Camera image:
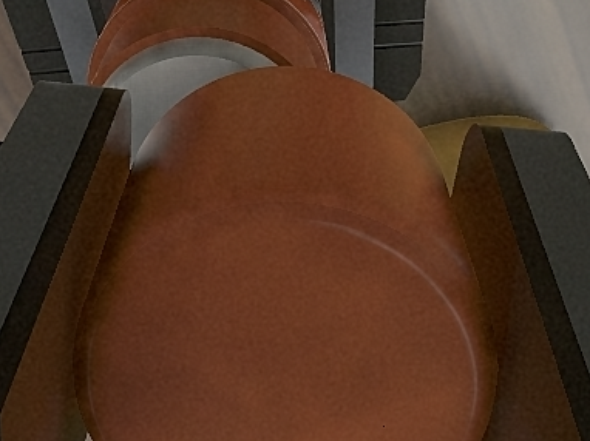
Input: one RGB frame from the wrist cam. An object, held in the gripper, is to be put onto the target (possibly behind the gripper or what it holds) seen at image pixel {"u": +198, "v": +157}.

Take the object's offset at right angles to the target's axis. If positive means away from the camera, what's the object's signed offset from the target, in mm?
-0.9 mm
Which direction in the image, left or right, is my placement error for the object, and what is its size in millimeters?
Right, 8.3 mm
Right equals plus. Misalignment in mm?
8.3 mm
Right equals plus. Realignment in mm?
-8.3 mm
